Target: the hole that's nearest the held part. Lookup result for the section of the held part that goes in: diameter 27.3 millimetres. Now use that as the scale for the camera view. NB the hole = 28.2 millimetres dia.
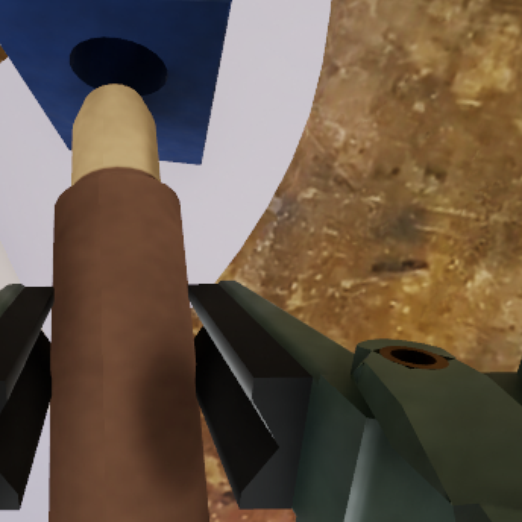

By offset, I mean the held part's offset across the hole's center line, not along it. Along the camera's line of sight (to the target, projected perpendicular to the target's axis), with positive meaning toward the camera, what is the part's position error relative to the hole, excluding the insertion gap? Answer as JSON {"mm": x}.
{"mm": -3.6}
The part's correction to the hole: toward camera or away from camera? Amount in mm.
Toward camera, 3.6 mm.
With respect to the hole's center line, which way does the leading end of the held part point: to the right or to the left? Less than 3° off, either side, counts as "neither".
Left
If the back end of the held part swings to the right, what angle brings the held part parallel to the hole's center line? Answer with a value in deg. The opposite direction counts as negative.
-9.5
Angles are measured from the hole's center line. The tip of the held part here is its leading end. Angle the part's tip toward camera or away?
toward
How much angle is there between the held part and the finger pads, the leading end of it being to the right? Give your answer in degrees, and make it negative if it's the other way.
-1.1
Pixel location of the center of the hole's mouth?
(118, 70)
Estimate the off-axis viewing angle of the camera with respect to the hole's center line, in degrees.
61.4°
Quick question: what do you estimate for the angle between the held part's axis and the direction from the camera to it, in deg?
46.6°
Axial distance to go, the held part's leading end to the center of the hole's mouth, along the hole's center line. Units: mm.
8.5 mm
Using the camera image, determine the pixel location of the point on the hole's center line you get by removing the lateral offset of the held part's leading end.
(113, 100)
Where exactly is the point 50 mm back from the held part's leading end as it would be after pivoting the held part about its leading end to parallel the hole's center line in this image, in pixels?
(84, 274)
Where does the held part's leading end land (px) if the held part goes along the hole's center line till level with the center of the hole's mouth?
(117, 77)
